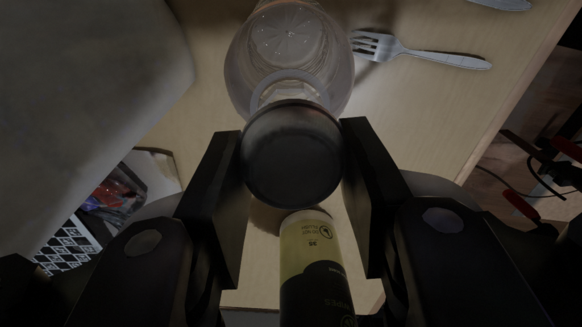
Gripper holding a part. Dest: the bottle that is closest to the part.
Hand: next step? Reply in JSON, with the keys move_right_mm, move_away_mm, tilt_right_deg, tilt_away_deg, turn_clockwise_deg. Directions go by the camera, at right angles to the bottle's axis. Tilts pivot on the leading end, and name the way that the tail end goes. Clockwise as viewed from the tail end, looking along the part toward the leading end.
{"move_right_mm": 0.3, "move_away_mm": 2.3, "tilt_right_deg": -1, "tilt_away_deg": 2, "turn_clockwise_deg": 0}
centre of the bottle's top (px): (291, 119)
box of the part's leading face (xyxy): [239, 98, 344, 191]
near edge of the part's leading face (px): (288, 98)
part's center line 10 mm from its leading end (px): (293, 169)
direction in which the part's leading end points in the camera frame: [-0.04, -0.54, 0.84]
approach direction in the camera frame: [-0.03, -0.57, 0.82]
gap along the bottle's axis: 24.4 mm
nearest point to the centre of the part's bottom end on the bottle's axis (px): (293, 156)
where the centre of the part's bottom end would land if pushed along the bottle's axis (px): (289, 114)
